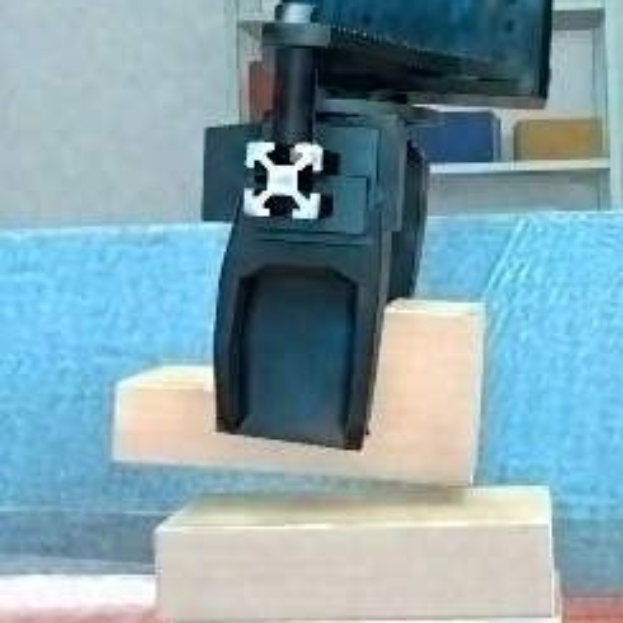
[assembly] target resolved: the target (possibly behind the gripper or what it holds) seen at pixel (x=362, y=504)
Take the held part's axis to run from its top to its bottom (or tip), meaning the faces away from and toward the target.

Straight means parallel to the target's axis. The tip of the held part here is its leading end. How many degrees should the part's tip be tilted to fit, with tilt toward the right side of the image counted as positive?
5.0°

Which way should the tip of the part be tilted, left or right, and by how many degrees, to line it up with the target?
Right, 5.0 degrees

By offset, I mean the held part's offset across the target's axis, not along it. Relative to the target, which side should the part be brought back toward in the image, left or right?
Right

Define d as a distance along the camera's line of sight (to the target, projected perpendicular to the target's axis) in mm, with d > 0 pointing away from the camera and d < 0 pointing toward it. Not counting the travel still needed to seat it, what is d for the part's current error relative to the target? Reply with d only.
17.2

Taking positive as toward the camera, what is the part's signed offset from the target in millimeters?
-17.2 mm

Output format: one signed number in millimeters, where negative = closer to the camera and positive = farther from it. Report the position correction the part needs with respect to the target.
-17.2
